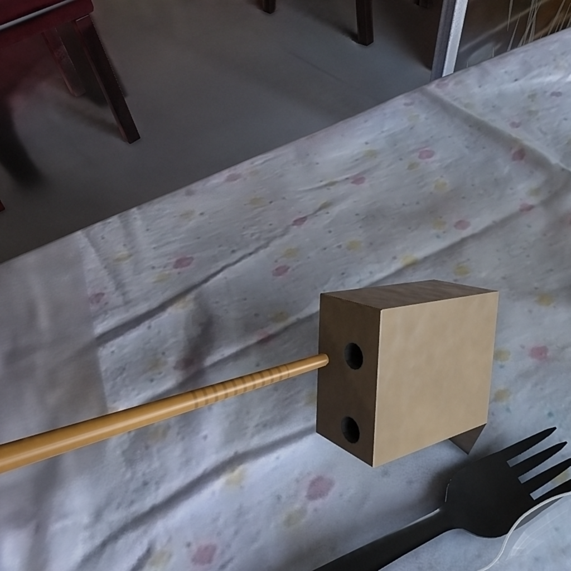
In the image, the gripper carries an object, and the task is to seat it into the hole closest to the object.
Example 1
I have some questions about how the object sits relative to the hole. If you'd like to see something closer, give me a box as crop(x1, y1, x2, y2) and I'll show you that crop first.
crop(220, 280, 420, 480)
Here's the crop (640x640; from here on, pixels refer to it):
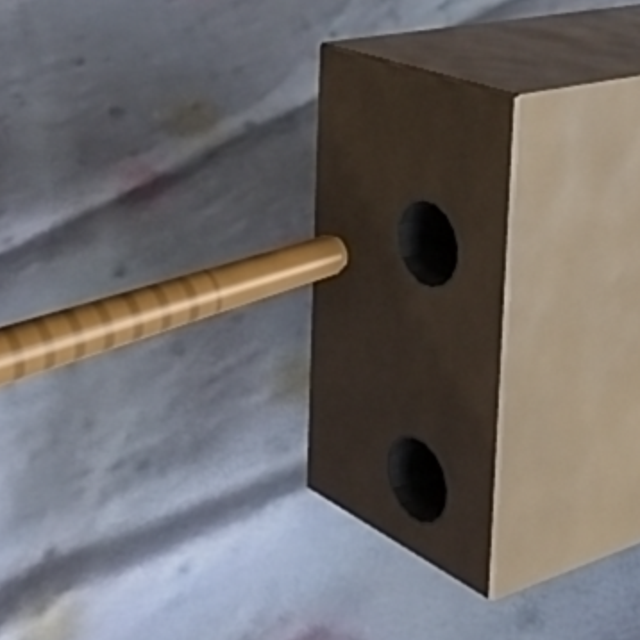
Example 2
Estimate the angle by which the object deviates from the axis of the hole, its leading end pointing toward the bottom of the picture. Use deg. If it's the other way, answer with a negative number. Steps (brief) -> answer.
Leading end at [342, 250]
20 mm back along its center line: [151, 309]
If it were straight, that would be at [159, 289]
The difference has a component of 17.6 px toward the bottom of the picture
At about 11.91 px/mm, that's 17.6 / 11.91 = 1.5 mm
Its back end leans asin(1.5 / 20) = 4° that way, so its leading end points toward the top of the picture
Answer: -4
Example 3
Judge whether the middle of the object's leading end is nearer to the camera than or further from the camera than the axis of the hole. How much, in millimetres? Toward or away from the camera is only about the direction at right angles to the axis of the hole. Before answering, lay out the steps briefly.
Leading end at [342, 250], hole at [427, 243]
Gap along the axis ≈ 14.3 mm
Pushed straight in, it lands at [458, 225]
Its miss has a component of 34.3 px nearer to the camera
Scale that way ≈ 6.81 px/mm
Offset = 34.3 / 6.81 = 5.0 mm
Answer: Nearer, 5.0 mm
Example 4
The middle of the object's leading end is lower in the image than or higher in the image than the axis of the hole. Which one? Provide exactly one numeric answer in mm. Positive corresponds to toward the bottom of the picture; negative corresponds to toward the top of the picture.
-1.1
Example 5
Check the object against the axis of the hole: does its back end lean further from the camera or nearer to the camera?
Further
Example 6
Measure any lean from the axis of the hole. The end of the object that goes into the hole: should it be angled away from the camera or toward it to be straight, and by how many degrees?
Away from the camera, 6°
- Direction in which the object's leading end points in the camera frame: [0.86, -0.18, 0.48]
